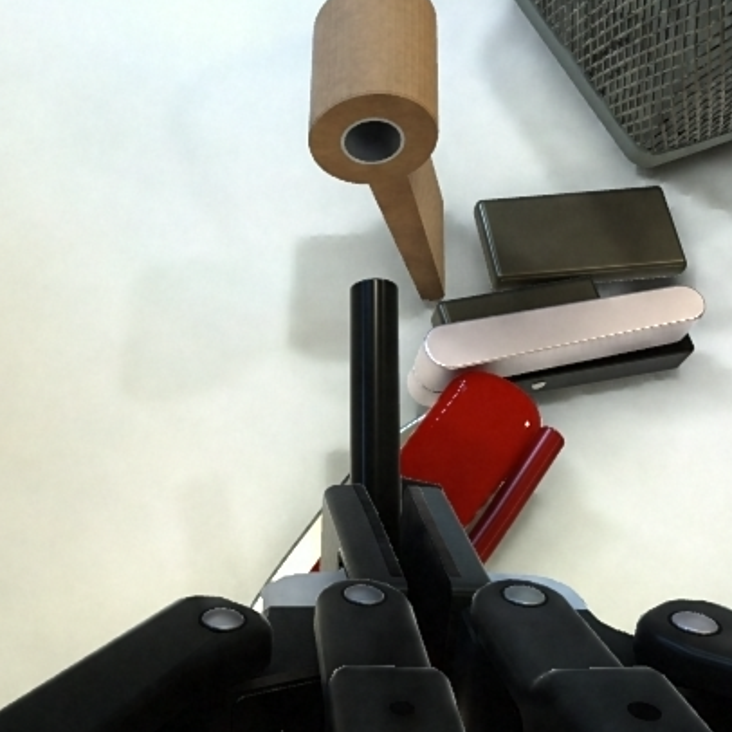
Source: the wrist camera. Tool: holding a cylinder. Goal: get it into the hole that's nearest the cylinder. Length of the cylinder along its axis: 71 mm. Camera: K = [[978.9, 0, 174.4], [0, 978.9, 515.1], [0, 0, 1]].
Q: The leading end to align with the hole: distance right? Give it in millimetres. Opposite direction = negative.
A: -0.5

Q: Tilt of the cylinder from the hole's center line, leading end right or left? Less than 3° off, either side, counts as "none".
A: none

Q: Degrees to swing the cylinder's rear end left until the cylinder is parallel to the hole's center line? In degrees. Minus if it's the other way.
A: 1

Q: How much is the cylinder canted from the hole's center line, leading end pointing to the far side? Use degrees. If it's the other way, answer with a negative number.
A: -12

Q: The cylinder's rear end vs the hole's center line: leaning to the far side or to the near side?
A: Far side

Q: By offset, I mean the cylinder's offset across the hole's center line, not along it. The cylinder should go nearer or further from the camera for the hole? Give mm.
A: Nearer, 6.5 mm.

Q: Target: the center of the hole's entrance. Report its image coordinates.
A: (372, 141)

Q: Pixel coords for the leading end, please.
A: (373, 287)

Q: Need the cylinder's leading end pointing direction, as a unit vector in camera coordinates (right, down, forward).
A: [0.03, -0.99, 0.17]

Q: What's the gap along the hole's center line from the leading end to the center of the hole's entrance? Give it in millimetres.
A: 27.4 mm

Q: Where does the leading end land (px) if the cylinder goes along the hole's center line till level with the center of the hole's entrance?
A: (375, 165)

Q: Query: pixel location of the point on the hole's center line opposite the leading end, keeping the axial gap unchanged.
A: (370, 265)

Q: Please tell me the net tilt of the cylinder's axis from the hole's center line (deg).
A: 12°
